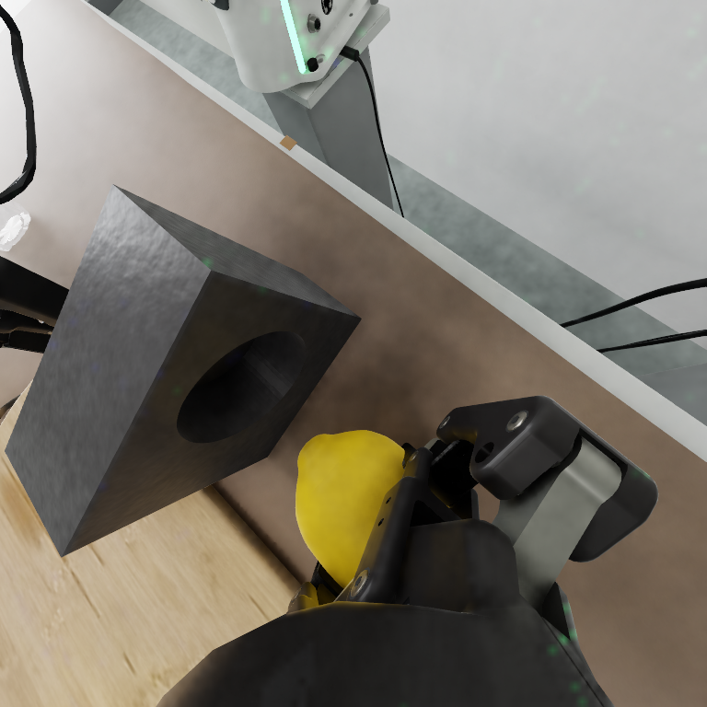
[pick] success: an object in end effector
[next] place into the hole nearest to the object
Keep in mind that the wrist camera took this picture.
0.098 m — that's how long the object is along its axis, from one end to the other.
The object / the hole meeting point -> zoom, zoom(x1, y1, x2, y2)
zoom(120, 280, 430, 590)
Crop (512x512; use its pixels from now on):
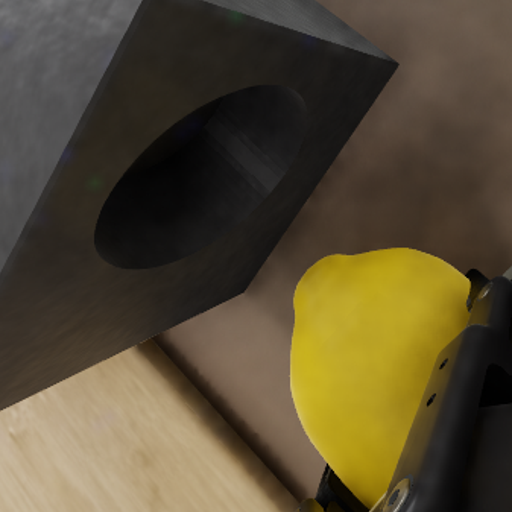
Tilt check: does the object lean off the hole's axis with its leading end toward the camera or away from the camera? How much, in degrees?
10 degrees toward
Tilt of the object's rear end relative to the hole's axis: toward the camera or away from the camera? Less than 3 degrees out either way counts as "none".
Away
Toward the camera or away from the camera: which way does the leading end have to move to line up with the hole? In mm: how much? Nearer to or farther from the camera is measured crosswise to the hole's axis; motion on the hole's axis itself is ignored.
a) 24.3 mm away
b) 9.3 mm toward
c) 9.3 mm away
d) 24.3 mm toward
d
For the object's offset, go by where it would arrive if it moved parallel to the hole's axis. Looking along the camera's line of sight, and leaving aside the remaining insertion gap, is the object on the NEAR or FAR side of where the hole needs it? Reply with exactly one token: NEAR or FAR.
FAR
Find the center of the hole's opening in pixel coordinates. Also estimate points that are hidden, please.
(218, 180)
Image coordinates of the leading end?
(308, 269)
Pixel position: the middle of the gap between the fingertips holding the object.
(431, 364)
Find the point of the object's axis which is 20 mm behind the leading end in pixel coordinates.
(354, 316)
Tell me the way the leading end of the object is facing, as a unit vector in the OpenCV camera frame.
[-0.72, -0.67, 0.15]
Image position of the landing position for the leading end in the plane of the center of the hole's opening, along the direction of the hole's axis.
(243, 204)
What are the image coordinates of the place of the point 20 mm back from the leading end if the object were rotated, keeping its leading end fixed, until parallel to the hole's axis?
(355, 316)
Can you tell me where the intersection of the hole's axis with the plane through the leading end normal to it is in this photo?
(291, 255)
